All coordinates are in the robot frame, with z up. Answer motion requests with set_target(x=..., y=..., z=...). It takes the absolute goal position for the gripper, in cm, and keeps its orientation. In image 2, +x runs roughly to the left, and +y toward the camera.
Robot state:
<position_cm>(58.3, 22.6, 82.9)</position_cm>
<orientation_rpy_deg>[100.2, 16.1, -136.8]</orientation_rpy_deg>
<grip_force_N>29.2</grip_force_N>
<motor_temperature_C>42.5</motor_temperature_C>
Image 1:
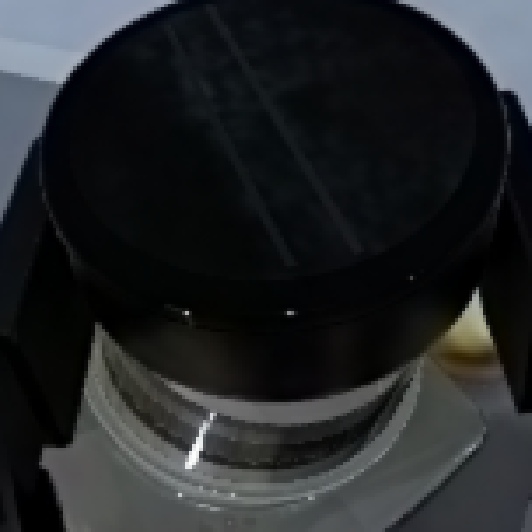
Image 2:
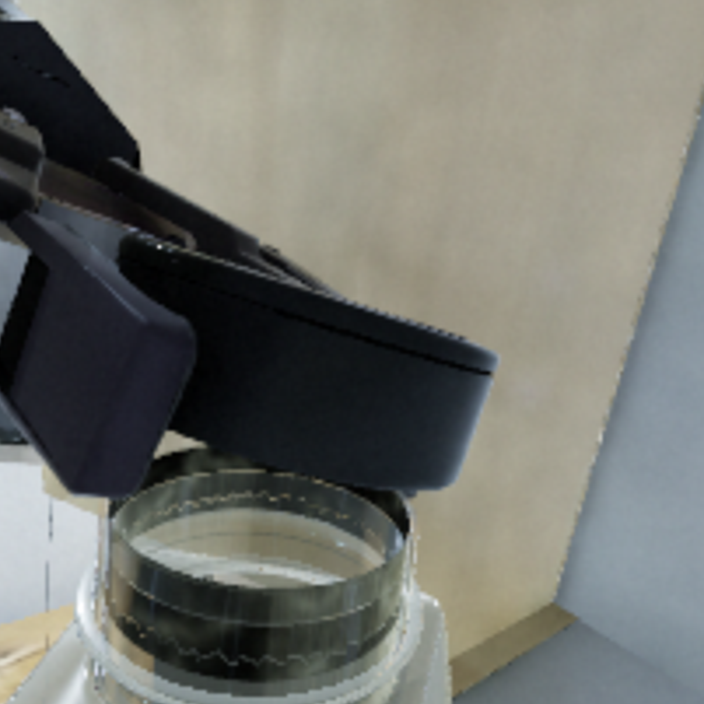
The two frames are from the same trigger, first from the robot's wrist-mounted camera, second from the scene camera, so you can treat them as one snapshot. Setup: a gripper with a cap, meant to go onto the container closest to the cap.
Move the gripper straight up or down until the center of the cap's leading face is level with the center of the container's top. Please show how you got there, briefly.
Now at (58.3, 22.6, 82.9)
Move by (0.0, 0.0, -1.4)
x: 58.3 + 0.0 = 58.3
y: 22.6 + 0.0 = 22.6
z: 82.9 - 1.4 = 81.5
Answer: set_target(x=58.3, y=22.6, z=81.5)
